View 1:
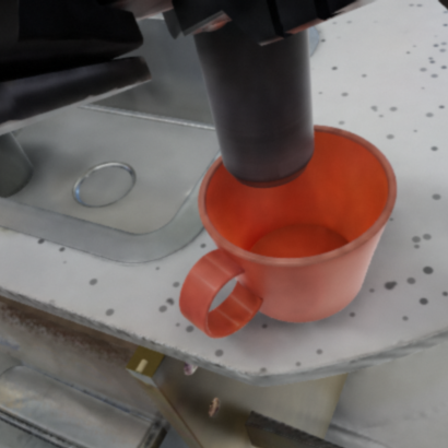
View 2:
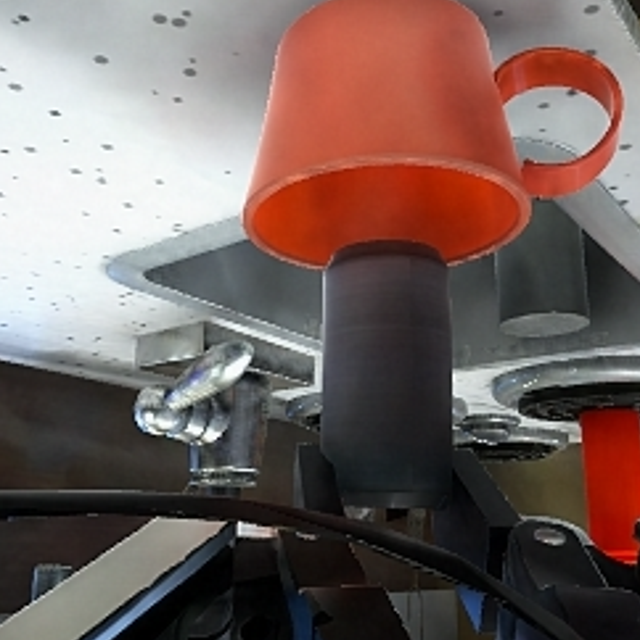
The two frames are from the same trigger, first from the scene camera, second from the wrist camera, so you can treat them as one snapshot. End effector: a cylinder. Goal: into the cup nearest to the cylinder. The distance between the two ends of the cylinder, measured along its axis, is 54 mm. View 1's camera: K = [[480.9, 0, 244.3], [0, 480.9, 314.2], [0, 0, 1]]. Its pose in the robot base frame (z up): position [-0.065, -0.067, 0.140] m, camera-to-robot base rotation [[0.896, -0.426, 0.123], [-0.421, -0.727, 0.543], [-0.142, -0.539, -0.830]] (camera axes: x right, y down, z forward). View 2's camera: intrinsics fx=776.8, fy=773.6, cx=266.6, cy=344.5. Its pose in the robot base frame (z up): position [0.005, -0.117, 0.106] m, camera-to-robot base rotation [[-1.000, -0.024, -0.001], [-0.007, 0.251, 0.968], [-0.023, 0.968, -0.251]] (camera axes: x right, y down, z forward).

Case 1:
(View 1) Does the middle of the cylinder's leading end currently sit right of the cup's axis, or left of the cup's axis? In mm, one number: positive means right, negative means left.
-6.6
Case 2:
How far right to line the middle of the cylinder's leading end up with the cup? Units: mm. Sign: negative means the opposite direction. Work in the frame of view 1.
6.6
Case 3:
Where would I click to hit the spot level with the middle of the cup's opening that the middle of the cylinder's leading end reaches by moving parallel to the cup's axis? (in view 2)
[385, 247]
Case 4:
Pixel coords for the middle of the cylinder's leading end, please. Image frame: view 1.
[269, 162]
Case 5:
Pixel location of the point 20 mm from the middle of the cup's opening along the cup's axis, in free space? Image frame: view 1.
[289, 127]
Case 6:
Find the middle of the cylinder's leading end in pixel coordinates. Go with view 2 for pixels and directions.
[385, 257]
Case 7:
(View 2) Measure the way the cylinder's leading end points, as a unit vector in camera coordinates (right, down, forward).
[0.03, -0.98, 0.20]
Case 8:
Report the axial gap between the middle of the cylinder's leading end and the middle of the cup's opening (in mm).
2.2 mm
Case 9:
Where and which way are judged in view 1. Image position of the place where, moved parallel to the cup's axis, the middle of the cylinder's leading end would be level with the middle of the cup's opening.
[270, 167]
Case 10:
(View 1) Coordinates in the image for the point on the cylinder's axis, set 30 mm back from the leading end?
[255, 63]
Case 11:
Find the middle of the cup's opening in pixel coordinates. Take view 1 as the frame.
[294, 186]
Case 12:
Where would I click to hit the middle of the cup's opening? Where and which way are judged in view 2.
[382, 227]
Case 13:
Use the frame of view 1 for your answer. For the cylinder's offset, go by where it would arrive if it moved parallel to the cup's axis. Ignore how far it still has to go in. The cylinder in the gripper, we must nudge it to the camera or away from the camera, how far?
To the camera, 9.3 mm.
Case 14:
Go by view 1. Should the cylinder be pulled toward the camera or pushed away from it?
pulled
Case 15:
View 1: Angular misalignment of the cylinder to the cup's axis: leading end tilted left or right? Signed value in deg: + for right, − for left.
1
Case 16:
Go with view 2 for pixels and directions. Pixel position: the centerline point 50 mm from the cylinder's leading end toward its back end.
[386, 487]
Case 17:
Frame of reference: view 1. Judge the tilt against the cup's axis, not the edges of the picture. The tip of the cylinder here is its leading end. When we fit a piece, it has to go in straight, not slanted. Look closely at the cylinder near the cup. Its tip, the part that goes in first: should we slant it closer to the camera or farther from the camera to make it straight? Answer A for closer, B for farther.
B
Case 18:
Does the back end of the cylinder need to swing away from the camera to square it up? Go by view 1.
No
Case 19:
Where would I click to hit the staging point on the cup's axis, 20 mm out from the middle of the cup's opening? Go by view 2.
[384, 320]
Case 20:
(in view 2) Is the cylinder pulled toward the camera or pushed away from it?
pushed
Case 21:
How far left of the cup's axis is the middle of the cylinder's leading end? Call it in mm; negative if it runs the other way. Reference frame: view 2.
-0.5
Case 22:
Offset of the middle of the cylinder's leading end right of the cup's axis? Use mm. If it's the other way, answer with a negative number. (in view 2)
0.5
